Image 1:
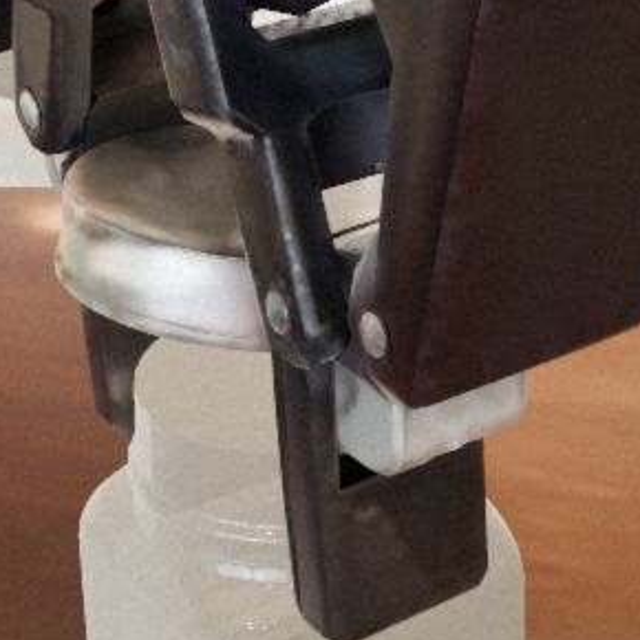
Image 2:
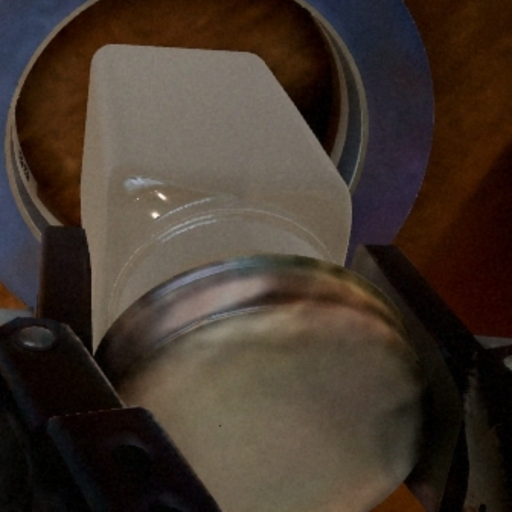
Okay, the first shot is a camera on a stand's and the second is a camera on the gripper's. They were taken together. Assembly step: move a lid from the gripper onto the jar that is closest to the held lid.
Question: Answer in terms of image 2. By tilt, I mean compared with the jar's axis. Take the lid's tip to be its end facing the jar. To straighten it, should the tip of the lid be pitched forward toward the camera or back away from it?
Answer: The tip should be pitched back away from the camera.
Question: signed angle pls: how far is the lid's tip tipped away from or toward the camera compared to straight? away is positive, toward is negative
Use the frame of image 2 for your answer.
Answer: -9°
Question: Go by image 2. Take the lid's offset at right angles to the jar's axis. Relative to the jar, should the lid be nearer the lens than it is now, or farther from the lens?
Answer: Farther
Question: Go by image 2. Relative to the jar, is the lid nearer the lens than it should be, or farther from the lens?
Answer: Nearer
